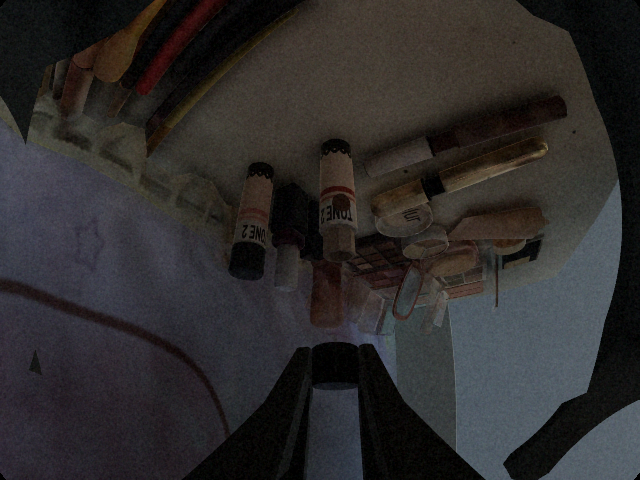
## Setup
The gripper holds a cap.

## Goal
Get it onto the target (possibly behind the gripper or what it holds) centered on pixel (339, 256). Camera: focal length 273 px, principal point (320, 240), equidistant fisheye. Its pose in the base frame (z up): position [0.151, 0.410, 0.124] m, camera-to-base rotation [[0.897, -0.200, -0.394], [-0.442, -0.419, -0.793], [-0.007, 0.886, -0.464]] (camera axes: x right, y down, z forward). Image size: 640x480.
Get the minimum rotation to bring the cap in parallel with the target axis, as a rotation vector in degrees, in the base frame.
[12, -6, 0]
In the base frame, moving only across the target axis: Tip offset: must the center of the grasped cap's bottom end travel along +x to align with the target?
Yes
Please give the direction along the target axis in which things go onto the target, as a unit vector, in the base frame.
[0.00, 0.00, -1.00]
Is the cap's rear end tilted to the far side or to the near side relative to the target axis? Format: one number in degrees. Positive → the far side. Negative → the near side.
-14
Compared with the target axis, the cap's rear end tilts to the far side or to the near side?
Near side
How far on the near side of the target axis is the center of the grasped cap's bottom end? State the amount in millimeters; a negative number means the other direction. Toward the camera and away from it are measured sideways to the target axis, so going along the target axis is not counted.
+2.7
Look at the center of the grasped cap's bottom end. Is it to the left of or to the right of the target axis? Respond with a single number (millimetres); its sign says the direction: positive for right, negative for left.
-2.4
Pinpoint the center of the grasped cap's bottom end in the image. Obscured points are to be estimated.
(335, 349)
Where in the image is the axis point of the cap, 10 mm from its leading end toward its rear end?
(335, 372)
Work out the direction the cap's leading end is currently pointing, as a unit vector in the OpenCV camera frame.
[0.01, -0.75, 0.66]
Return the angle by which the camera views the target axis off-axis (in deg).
66
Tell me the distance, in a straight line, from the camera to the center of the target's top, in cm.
12.8 cm
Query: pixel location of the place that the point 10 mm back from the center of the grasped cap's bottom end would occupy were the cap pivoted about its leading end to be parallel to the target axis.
(335, 372)
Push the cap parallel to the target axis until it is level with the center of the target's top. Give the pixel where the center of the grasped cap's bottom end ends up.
(334, 254)
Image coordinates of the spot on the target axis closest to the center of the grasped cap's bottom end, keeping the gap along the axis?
(341, 349)
